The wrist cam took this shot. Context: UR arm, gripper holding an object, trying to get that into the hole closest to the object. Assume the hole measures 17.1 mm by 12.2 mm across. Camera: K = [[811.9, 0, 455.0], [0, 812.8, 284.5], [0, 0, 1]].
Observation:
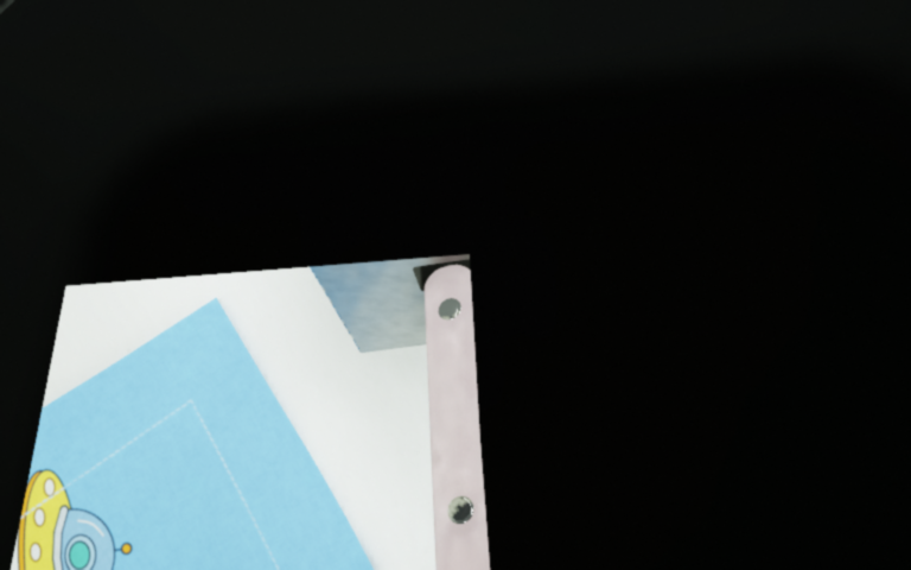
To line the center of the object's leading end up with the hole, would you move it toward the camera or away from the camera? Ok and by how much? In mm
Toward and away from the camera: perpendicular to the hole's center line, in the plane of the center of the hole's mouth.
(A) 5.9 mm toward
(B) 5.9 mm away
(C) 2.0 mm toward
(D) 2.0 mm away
D
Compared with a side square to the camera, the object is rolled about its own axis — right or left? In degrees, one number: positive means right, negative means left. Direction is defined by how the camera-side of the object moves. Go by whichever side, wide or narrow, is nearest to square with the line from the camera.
-19
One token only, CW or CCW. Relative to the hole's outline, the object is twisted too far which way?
CCW
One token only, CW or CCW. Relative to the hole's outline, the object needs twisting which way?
CW
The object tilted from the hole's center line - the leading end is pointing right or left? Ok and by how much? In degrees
Right, 1 degree
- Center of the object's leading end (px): [452, 271]
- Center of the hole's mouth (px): [451, 275]
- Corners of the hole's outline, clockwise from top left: [411, 267], [483, 257], [489, 282], [421, 292]
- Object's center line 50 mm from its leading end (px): [465, 477]
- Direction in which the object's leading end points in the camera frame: [-0.06, -0.86, 0.51]
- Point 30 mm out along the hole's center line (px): [460, 390]
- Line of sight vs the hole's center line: 59 degrees
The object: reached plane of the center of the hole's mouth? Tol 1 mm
Yes
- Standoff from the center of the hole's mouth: 0.3 mm
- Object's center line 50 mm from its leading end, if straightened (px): [468, 477]
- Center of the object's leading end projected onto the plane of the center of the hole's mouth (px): [452, 270]
